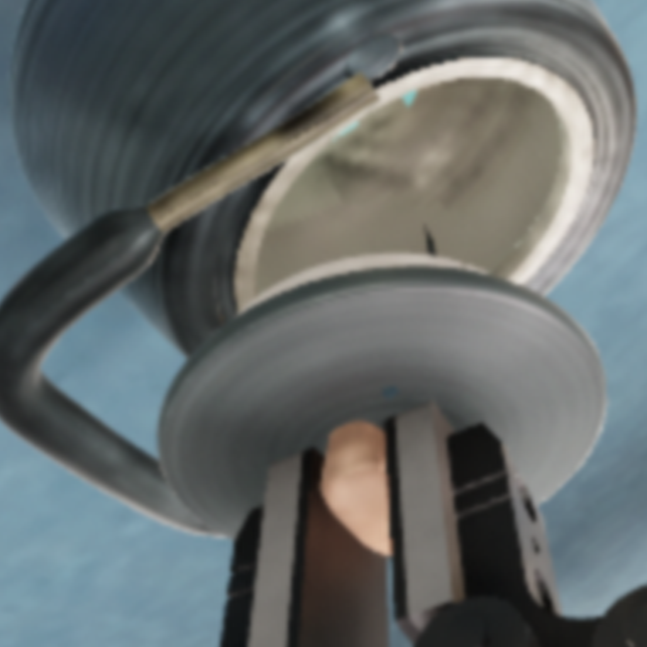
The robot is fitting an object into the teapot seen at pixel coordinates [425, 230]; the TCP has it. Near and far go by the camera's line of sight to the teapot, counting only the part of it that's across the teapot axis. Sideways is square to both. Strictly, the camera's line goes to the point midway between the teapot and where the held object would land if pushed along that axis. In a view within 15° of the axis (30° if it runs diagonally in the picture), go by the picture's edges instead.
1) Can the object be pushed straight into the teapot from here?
No. Swing the object's back end 16.3° right and 10.9° to the far side, pivoting on its leading end. Move the object 17.8 mm right and 3.4 mm to the near side. Then push it straight in.
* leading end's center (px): (375, 375)
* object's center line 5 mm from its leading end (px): (379, 402)
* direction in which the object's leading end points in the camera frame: [-0.14, -0.77, 0.62]
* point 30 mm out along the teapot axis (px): (533, 377)
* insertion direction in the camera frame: [-0.46, -0.73, 0.51]
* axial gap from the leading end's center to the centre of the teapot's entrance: 13.8 mm
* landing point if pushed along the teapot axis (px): (333, 309)
